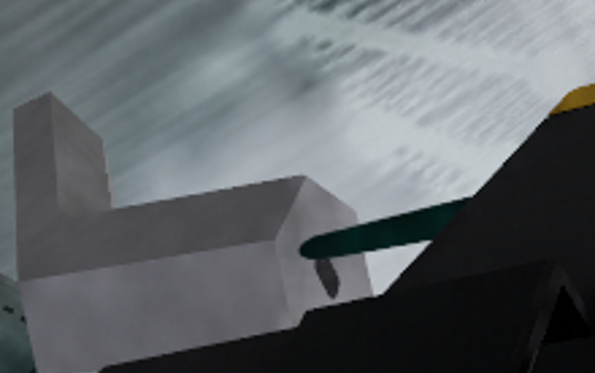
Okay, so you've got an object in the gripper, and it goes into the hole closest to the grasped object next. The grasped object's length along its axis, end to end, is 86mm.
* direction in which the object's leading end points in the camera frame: [-0.82, 0.21, 0.53]
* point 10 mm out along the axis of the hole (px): (391, 264)
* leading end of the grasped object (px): (302, 251)
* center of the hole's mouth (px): (327, 274)

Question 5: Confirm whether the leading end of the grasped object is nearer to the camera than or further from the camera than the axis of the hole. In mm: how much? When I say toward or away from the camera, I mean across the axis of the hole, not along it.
7.4 mm nearer

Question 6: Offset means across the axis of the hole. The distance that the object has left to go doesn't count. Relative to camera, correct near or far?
Far
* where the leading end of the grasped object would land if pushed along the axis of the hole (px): (296, 252)

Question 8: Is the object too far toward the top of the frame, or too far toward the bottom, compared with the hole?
Too far toward the top

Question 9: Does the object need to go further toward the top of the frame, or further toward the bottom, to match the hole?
Further toward the bottom
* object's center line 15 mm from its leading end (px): (392, 231)

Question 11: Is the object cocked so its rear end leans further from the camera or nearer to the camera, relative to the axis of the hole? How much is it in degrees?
9 degrees nearer

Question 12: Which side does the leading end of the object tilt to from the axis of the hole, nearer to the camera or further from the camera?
further
